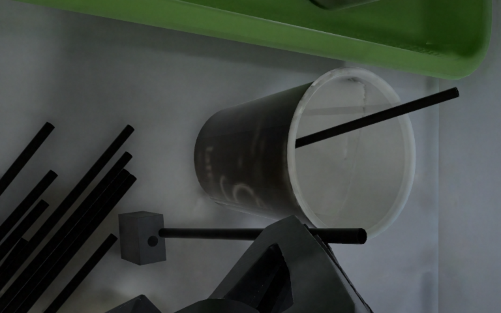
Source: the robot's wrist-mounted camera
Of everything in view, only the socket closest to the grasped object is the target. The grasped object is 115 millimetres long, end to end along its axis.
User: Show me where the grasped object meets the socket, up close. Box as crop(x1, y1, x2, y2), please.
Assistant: crop(110, 190, 210, 290)
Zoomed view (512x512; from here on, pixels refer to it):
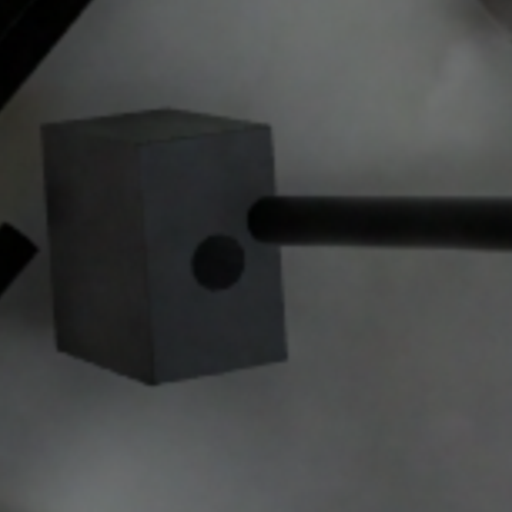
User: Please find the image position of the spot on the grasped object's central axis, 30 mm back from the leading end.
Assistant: (449, 223)
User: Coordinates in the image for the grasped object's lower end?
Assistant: (269, 220)
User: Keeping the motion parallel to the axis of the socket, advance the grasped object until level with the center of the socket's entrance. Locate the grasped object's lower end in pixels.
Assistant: (267, 219)
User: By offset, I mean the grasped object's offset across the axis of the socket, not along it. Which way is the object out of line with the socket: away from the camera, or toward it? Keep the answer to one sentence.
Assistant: It is out of line away from the camera.
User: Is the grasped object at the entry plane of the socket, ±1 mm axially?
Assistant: yes
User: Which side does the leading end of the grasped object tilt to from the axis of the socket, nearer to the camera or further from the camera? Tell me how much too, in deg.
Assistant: nearer, 1 deg
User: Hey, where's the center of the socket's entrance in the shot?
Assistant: (218, 262)
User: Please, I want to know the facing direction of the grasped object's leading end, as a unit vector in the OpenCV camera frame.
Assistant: [-0.59, 0.11, 0.80]
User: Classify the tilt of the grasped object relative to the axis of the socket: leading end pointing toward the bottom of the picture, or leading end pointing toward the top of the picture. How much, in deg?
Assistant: down, 6 deg
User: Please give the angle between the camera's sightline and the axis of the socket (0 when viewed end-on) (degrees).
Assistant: 25 deg
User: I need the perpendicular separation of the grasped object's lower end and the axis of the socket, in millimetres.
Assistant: 5.6 mm
